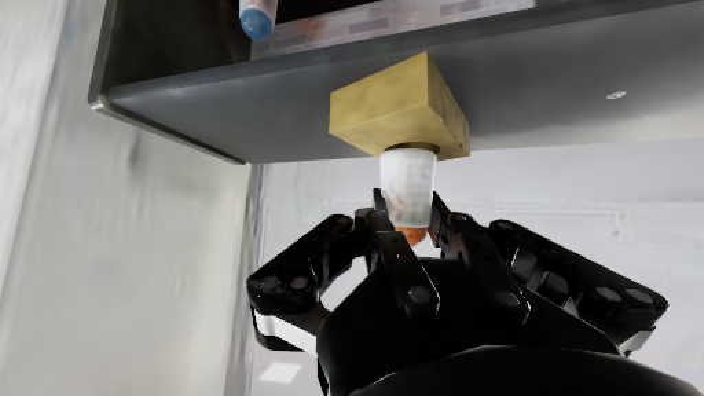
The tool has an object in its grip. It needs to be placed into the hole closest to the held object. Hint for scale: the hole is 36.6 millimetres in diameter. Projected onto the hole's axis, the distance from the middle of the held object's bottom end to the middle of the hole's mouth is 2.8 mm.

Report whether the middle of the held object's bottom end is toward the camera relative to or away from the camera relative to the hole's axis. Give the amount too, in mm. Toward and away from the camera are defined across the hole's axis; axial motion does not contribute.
Can't tell exactly from this view: probably between 11 mm toward and 1 mm away. I'd look again from closer, or from another side.
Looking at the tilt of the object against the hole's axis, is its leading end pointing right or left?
right
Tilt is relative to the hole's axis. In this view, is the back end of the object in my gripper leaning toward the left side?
Yes
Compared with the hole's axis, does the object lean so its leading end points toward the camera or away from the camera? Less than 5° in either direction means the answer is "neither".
toward
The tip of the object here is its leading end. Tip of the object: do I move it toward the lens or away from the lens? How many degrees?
Away from the lens, 8.1°
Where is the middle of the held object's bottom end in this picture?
(407, 153)
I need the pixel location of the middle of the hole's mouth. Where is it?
(411, 152)
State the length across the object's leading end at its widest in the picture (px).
55 px
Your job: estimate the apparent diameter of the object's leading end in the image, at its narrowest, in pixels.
10 px
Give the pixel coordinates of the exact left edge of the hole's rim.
(383, 153)
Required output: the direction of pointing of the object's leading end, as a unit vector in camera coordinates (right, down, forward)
[0.04, -1.00, 0.00]
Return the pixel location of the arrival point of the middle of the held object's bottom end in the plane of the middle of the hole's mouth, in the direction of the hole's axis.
(407, 149)
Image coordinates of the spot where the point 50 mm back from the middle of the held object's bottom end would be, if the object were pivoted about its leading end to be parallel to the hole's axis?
(408, 231)
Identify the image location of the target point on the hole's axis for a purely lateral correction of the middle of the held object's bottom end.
(411, 156)
